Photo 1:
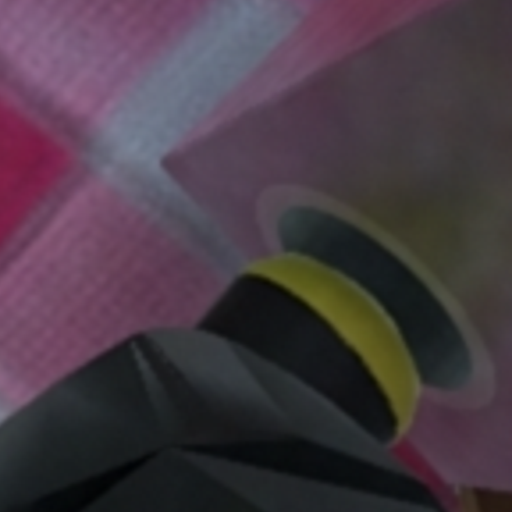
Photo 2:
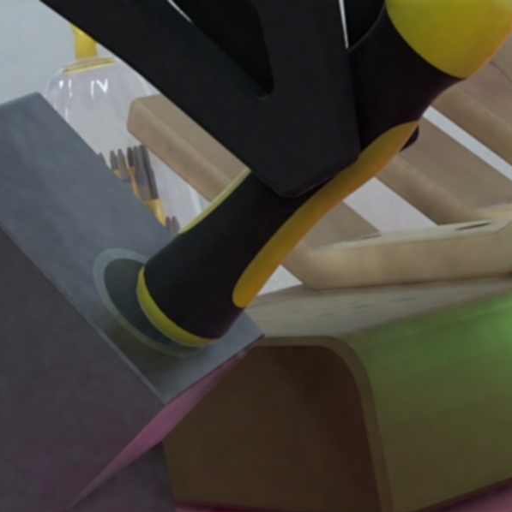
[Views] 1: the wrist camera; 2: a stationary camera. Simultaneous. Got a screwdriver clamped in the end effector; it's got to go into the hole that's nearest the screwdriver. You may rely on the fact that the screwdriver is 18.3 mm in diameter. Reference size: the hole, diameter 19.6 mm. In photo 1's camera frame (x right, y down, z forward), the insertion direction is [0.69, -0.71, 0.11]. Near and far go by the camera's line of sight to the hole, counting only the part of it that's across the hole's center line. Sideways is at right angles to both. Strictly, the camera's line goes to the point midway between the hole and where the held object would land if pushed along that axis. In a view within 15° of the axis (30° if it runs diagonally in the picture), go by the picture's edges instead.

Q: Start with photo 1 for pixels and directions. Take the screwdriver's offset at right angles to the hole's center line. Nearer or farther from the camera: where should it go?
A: nearer
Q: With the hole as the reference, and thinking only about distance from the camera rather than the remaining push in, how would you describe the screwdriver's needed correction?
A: Closer to the camera
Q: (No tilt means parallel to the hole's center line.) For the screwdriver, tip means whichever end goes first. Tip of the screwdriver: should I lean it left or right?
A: Left.
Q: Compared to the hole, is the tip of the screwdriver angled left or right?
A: Right.
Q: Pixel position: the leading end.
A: x=358, y=317
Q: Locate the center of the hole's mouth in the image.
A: x=372, y=300
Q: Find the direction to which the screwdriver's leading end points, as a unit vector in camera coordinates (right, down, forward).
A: [0.73, -0.67, 0.11]
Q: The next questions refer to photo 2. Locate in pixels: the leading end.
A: x=170, y=314
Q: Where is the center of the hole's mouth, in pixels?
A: x=150, y=302
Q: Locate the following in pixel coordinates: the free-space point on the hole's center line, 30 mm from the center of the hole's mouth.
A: x=258, y=185
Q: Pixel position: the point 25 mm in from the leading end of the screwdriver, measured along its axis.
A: x=256, y=221
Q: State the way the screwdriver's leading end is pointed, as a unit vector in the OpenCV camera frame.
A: [-0.57, 0.57, 0.59]
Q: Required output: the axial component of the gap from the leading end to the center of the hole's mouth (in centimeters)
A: 0.04
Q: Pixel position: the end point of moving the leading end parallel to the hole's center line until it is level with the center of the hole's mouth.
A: x=169, y=316
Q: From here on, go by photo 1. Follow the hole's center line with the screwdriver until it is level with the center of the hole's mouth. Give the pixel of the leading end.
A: x=361, y=314
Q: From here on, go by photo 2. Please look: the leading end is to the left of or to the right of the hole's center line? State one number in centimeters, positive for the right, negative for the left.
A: 0.40
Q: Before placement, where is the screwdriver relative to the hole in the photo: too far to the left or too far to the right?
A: It's too far to the right.
